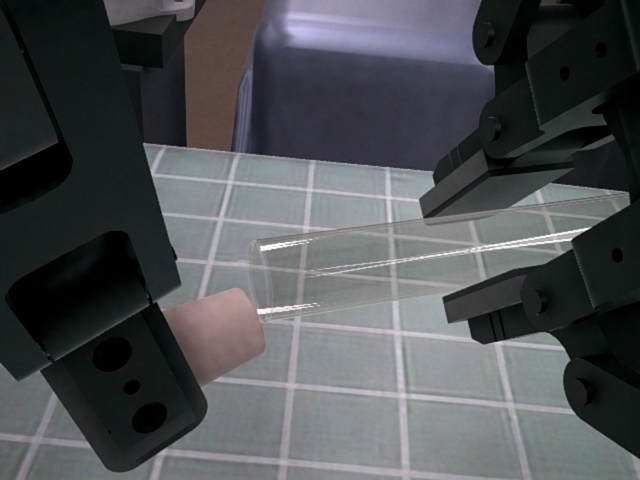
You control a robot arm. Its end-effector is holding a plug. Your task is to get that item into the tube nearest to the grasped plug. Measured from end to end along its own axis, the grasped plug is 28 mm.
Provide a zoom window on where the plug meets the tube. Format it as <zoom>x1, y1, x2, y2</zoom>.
<zoom>130, 190, 390, 450</zoom>
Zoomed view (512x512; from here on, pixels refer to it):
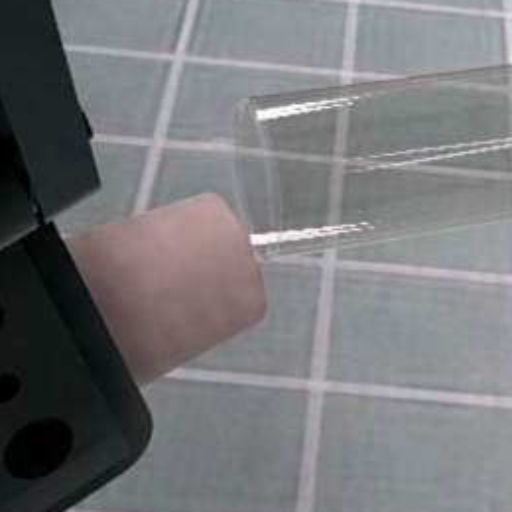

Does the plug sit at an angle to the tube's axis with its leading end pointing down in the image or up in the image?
up

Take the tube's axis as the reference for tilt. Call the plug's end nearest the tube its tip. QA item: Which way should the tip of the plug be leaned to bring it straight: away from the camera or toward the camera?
The tip should be leaned 2° toward the camera.

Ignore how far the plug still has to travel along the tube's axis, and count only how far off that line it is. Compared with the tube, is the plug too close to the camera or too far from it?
Too close

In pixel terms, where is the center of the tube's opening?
(249, 180)

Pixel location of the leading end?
(238, 255)

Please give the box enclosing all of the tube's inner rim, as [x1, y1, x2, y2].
[230, 108, 269, 251]

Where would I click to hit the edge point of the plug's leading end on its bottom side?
(264, 320)

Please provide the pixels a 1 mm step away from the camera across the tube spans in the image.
2.0

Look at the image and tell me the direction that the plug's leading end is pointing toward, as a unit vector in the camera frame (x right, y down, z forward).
[0.87, -0.35, 0.35]

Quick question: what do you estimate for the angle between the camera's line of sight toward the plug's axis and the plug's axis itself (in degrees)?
77 degrees

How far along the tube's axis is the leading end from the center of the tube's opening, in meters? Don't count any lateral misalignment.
0.0037 m

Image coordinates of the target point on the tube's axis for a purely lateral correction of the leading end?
(217, 184)

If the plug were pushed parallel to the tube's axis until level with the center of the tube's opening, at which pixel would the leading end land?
(270, 249)
